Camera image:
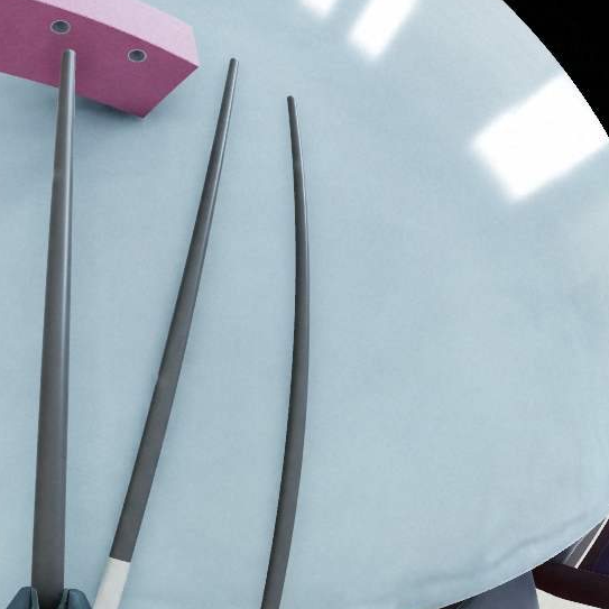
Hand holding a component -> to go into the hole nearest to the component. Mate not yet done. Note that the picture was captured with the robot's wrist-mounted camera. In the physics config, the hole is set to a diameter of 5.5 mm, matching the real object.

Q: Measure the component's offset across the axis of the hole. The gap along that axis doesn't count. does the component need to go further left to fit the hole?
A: yes
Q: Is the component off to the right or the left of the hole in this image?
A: The right
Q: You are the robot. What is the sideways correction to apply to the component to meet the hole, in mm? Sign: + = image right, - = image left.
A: -3.0 mm
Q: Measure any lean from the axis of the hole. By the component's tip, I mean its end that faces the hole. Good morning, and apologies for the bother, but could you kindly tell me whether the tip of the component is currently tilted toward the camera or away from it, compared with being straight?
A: Away
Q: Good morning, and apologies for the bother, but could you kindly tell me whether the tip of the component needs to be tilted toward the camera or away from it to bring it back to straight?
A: Toward
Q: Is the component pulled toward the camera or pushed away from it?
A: pushed
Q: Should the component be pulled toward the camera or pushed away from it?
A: pulled
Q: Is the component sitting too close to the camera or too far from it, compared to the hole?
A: Too far
